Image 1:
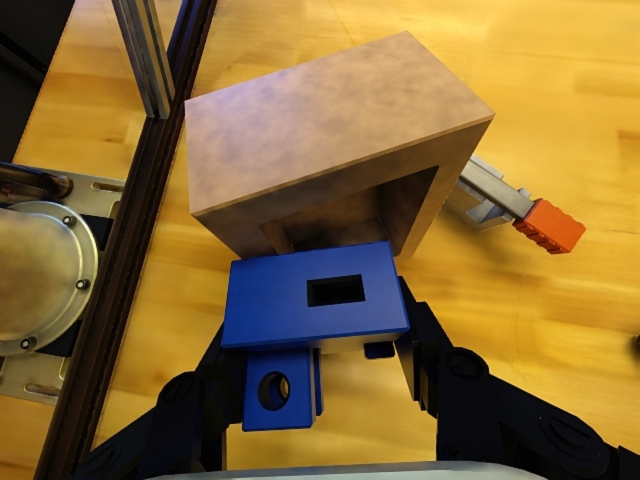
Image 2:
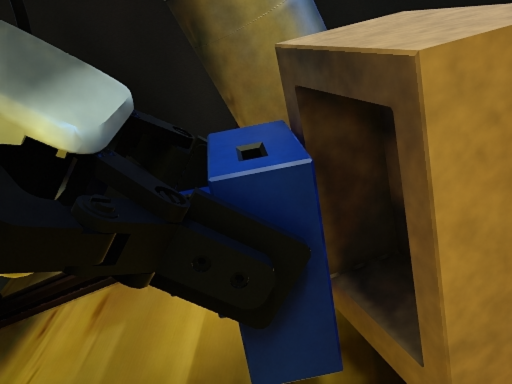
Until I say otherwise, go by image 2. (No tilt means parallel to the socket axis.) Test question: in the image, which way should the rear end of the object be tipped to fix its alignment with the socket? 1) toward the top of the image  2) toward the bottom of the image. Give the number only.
2
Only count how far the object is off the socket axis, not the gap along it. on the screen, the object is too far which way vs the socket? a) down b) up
a
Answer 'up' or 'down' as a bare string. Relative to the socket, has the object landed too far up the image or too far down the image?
down
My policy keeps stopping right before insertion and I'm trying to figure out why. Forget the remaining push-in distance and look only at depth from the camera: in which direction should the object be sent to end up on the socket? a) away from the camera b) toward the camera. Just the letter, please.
b
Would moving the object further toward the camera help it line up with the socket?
Yes
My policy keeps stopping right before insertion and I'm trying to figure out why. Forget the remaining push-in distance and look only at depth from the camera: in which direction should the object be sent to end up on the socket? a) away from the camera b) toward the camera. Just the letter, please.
b
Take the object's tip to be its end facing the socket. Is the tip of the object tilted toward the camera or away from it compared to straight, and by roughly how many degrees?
Toward the camera, 10°
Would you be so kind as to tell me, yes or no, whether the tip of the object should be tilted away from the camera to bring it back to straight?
Yes
